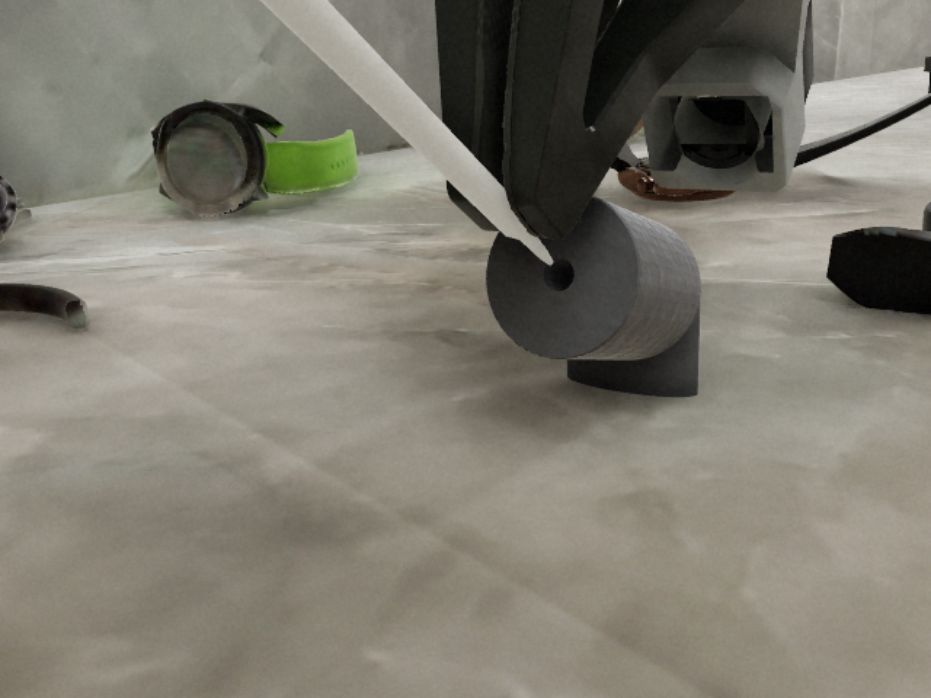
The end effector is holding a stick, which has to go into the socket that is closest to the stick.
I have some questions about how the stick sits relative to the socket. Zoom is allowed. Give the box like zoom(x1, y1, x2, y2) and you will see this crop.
zoom(440, 160, 610, 330)
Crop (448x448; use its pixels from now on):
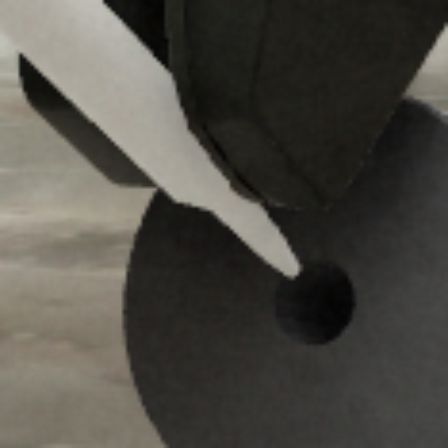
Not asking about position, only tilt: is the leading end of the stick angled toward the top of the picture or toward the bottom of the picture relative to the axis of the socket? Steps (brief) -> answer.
Leading end at (293, 270)
30 mm back along its center line: (71, 45)
If it were straight, that would be at (36, 212)
The difference has a component of 171.2 px toward the top of the picture
At about 20.5 px/mm, that's 171.2 / 20.5 = 8.4 mm
Its tail end leans asin(8.4 / 30) = 16° that way, so its leading end points toward the bottom of the picture
So: Down
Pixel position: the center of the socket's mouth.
(314, 302)
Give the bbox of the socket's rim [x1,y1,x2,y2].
[274, 258, 354, 346]
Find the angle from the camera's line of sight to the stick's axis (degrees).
31
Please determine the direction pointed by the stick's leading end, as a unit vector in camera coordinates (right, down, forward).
[0.44, 0.29, 0.85]
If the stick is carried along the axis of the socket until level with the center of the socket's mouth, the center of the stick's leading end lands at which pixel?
(313, 274)
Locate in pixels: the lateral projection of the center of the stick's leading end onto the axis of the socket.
(294, 298)
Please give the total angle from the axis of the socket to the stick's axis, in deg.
16
